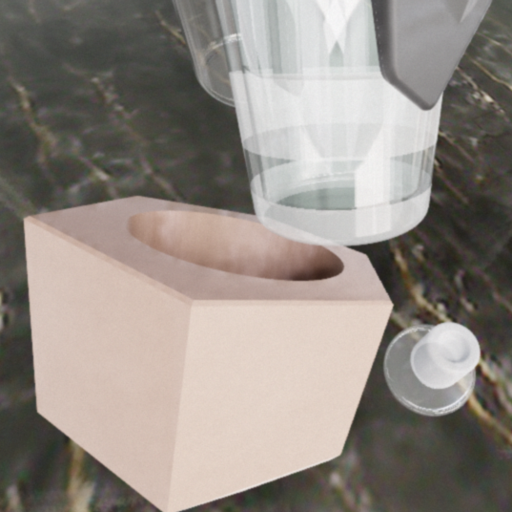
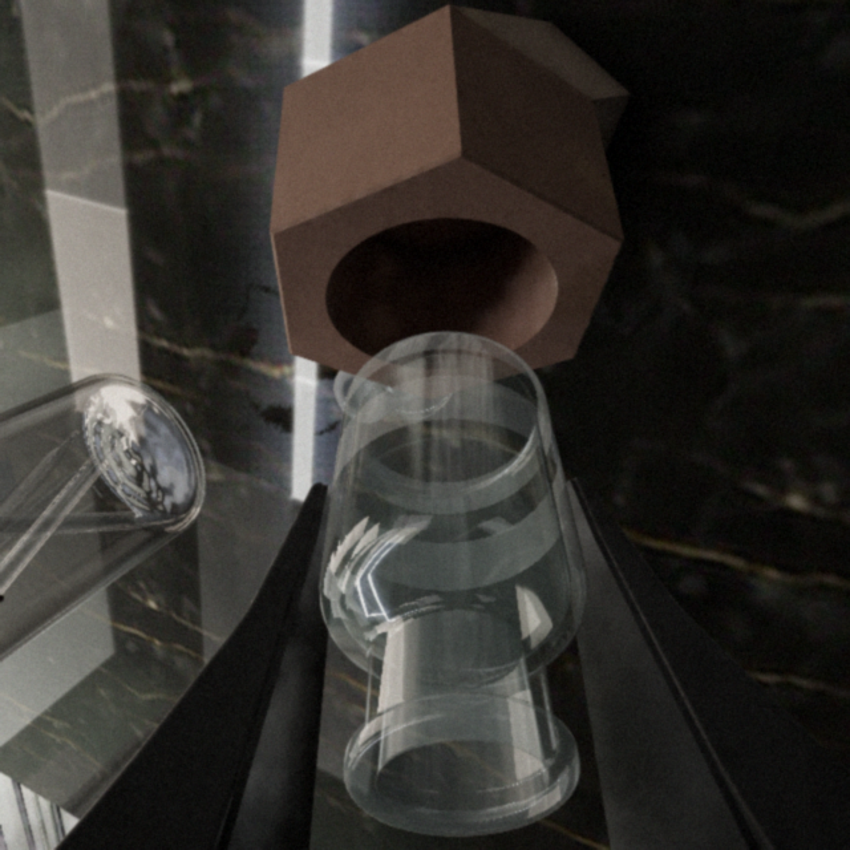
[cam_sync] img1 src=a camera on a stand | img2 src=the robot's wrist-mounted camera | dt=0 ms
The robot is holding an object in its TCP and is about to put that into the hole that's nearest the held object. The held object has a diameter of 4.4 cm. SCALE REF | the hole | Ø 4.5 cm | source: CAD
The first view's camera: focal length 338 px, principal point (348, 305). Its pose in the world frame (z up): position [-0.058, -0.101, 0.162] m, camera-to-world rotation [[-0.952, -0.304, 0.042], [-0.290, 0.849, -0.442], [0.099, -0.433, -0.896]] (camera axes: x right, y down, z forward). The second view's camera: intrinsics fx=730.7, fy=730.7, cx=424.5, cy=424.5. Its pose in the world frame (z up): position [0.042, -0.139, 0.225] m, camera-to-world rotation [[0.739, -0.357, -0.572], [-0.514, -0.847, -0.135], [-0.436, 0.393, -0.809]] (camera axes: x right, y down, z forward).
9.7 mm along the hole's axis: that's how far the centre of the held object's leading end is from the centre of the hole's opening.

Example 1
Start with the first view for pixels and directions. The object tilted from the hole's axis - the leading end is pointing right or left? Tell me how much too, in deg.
18° right
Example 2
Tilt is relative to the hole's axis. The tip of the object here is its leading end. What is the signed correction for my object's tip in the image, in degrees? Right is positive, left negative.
-18°
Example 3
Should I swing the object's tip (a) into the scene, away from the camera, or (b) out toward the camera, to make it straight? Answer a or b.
b
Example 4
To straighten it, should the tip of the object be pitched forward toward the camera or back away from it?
The tip should be pitched forward toward the camera.
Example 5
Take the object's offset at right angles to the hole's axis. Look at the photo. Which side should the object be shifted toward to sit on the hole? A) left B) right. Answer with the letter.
A
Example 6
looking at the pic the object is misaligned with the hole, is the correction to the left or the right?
to the left
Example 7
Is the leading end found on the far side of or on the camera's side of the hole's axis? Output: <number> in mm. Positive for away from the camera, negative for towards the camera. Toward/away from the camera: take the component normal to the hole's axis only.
+14.4
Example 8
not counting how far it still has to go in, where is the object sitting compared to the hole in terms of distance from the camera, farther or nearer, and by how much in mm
farther, 14.4 mm
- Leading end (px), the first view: (342, 213)
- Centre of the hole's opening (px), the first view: (246, 240)
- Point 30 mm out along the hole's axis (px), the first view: (272, 89)
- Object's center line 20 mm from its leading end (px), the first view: (339, 128)
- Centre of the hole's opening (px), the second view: (441, 303)
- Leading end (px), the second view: (444, 412)
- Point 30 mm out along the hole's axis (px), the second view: (448, 438)
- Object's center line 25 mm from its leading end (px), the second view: (448, 490)
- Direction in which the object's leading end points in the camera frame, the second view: [-0.01, -0.62, 0.79]
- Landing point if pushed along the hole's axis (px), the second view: (442, 375)
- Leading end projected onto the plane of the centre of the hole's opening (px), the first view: (332, 248)
